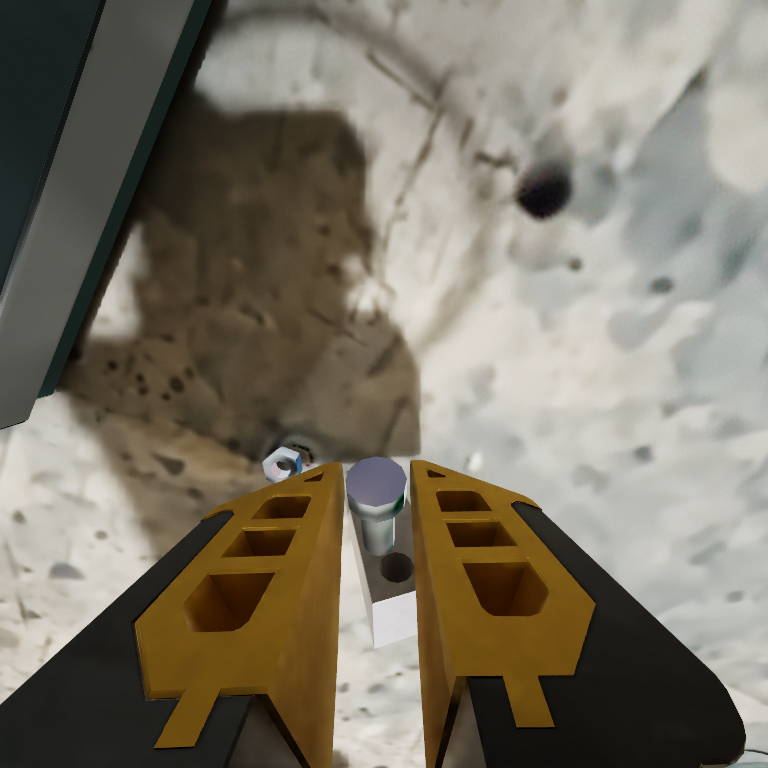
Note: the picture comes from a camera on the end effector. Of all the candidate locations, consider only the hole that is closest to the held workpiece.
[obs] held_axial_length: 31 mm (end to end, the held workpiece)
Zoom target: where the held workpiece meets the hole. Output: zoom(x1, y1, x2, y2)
zoom(300, 420, 500, 620)
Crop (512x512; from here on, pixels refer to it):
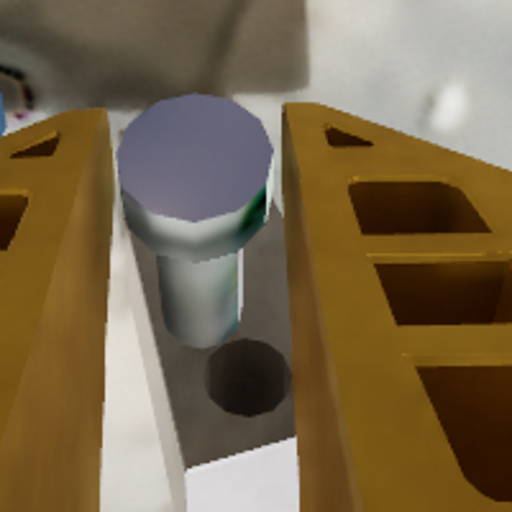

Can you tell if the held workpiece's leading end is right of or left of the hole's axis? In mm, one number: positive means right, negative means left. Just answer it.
-6.1
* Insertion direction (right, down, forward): [0.02, 0.97, 0.26]

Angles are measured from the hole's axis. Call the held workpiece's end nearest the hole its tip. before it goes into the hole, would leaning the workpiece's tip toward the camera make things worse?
no

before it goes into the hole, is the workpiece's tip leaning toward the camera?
no
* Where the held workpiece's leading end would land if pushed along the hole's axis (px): (204, 388)
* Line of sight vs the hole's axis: 42°
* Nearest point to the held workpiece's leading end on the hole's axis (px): (245, 294)
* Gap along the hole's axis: 14.0 mm

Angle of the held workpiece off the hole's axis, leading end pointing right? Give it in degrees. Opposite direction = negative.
0
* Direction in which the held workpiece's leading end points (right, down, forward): [0.02, 0.85, 0.52]
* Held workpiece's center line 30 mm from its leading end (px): (195, 157)
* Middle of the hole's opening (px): (247, 375)
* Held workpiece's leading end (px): (201, 307)

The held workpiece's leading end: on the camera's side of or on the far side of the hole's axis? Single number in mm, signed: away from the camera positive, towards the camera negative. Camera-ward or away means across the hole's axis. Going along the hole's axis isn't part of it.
-1.9

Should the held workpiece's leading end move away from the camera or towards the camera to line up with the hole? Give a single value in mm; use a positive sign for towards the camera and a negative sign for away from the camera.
-1.9
